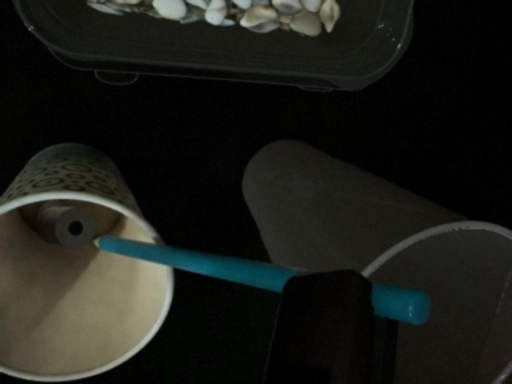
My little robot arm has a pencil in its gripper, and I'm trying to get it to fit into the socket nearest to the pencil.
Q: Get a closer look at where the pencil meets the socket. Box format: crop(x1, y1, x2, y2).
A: crop(40, 180, 140, 280)
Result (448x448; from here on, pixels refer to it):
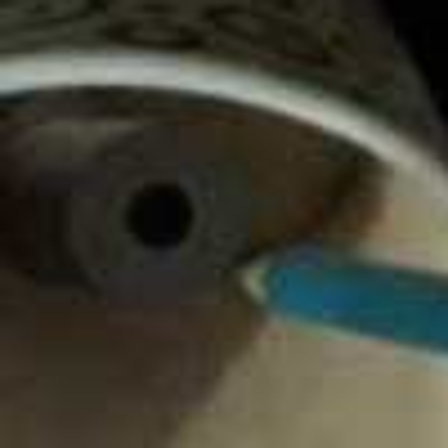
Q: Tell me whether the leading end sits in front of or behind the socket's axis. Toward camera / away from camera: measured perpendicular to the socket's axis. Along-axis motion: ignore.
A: In front
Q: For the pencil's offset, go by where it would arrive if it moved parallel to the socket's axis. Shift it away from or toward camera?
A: Away
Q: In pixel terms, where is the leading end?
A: x=240, y=272
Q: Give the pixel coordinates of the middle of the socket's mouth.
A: x=160, y=216
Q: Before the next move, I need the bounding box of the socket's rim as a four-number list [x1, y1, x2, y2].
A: [127, 183, 192, 249]
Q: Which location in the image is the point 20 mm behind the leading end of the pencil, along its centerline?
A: x=317, y=287
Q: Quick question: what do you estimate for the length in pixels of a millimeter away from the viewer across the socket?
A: 8.6
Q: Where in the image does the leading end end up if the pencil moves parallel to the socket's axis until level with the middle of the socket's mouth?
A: x=131, y=254
